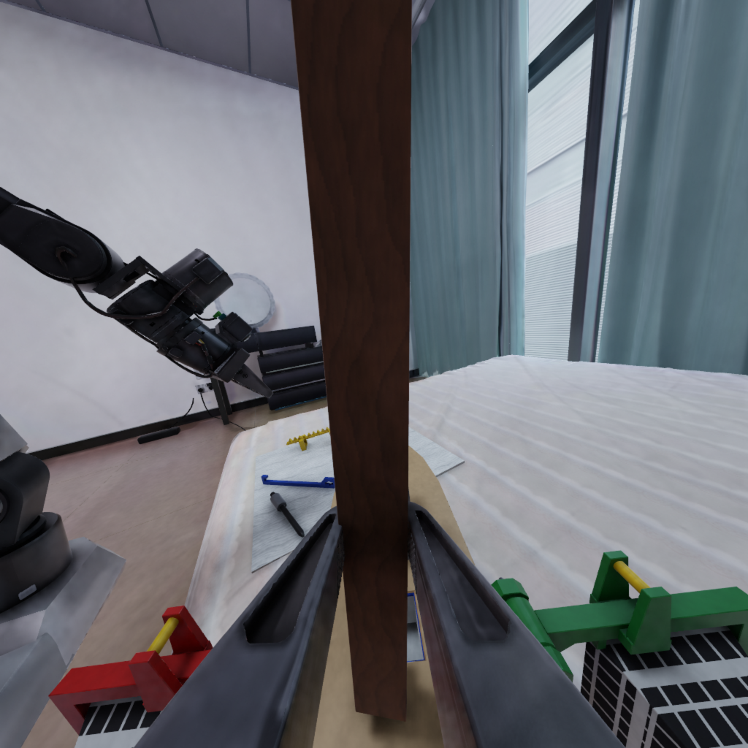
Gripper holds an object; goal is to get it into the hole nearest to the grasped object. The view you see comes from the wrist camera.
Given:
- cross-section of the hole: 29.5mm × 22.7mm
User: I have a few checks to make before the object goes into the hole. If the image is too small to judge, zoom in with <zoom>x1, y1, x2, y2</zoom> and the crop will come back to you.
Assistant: <zoom>260, 518, 490, 748</zoom>
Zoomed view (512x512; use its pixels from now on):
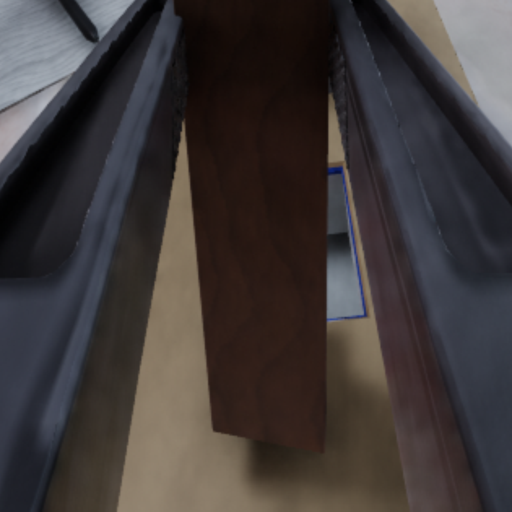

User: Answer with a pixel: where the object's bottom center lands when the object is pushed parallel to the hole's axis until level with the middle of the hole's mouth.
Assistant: (279, 394)

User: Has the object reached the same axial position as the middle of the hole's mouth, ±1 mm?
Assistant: No

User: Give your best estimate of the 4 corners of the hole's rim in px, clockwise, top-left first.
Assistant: (263, 171), (343, 162), (368, 315), (267, 327)

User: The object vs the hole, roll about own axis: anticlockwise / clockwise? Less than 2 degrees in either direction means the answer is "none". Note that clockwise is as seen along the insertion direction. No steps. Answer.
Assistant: Clockwise

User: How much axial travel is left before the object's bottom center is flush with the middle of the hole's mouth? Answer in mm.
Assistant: 11.9 mm

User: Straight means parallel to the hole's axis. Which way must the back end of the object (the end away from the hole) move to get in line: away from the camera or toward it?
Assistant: Away from the camera

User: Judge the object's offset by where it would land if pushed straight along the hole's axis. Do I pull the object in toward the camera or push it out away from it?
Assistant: Push it out away from the camera, 24.2 mm.

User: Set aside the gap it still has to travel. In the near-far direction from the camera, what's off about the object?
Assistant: It's too near the camera.

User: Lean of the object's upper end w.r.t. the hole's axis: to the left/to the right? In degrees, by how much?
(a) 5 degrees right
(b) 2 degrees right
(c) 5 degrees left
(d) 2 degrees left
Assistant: a

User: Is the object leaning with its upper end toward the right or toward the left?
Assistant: Its upper end is leaning toward the right.

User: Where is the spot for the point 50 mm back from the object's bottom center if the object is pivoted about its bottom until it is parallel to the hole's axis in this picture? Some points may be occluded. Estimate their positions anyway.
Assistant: (241, 187)

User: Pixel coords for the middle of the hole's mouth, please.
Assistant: (309, 235)

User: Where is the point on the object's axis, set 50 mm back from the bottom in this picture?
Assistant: (267, 194)

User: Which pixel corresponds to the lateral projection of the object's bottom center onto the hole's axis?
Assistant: (305, 203)

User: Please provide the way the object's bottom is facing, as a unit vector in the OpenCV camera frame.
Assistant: [0.03, 0.97, 0.26]

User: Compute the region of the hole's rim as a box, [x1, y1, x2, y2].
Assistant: [263, 162, 368, 327]

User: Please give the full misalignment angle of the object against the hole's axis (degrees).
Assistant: 6 degrees
